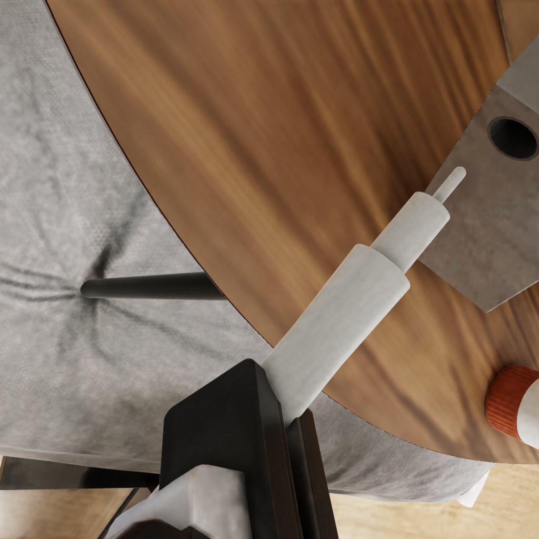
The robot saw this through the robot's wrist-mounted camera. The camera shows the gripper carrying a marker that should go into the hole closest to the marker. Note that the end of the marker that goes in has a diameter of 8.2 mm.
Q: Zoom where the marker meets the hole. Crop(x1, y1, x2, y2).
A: crop(259, 10, 539, 290)
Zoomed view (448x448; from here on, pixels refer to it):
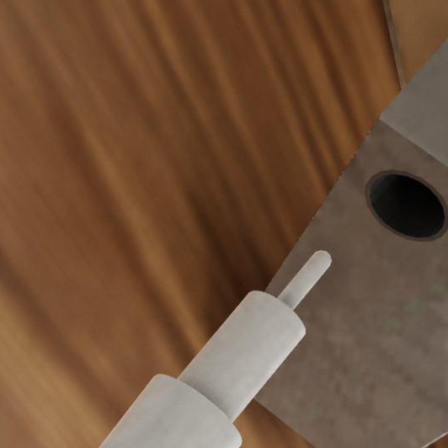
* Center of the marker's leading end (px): (327, 253)
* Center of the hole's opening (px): (406, 206)
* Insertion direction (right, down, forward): [0.65, -0.71, 0.26]
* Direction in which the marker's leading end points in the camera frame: [0.65, -0.75, 0.13]
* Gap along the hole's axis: 12 mm
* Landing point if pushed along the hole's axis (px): (382, 188)
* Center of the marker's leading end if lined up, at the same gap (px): (351, 272)
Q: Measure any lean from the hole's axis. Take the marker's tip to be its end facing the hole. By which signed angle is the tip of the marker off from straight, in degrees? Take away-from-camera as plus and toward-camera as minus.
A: -7°
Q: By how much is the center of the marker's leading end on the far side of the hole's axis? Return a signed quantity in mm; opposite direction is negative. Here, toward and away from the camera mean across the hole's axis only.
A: 0
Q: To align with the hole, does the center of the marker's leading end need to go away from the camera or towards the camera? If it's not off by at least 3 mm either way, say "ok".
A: ok
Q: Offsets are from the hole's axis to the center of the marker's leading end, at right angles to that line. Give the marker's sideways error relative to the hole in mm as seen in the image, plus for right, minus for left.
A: -4 mm
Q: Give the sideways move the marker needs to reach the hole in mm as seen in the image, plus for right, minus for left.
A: +4 mm
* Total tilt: 7 degrees
